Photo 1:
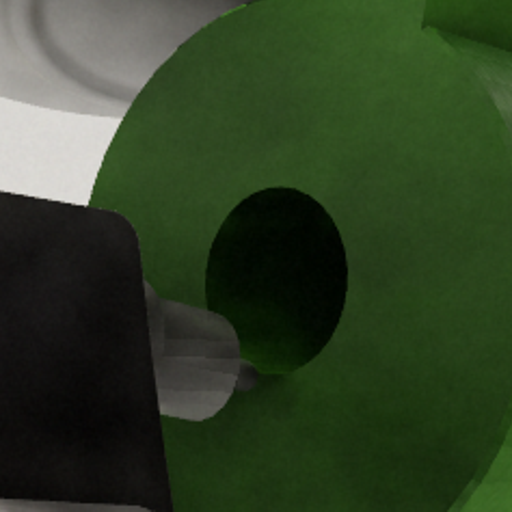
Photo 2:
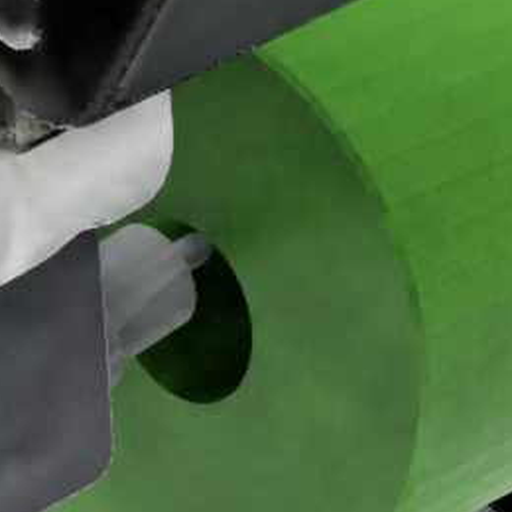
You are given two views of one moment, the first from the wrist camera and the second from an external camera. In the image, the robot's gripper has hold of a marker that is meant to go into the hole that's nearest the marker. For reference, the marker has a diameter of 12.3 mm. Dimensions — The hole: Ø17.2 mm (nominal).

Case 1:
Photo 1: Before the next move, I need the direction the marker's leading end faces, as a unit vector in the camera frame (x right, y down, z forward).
[0.73, 0.30, 0.61]
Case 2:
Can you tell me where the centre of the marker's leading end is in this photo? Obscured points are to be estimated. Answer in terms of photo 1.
(253, 378)
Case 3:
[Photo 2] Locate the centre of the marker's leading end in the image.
(206, 241)
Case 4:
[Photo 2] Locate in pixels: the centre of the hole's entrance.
(180, 311)
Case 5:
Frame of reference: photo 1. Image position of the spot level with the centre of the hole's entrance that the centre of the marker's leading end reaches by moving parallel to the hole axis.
(259, 378)
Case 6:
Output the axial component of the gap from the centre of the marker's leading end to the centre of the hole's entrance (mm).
0.8 mm
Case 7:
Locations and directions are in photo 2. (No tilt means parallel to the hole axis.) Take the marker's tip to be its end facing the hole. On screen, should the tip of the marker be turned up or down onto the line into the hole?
down
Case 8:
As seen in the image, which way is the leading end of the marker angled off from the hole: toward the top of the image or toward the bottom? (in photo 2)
top
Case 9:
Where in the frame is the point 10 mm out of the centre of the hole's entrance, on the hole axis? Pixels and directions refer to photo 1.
(199, 271)
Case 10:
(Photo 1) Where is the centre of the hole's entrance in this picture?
(273, 279)
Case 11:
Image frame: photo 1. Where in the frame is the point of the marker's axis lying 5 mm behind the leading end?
(214, 368)
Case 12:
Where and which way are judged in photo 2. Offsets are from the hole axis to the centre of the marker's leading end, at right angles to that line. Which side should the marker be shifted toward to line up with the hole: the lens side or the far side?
the far side
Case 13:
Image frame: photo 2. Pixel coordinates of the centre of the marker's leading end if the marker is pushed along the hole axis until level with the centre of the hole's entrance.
(213, 238)
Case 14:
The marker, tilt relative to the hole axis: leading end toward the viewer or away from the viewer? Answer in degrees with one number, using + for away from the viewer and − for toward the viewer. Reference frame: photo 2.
-3
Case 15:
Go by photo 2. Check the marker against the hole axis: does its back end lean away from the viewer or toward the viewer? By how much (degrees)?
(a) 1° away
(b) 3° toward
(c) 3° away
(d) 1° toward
c
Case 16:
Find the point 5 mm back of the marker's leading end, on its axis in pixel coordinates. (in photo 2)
(166, 266)
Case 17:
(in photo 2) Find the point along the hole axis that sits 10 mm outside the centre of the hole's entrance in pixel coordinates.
(98, 347)
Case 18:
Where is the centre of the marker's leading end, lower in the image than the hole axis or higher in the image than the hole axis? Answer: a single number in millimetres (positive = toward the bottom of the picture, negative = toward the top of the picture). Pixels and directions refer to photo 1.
9.0
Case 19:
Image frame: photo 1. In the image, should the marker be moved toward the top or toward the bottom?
Top
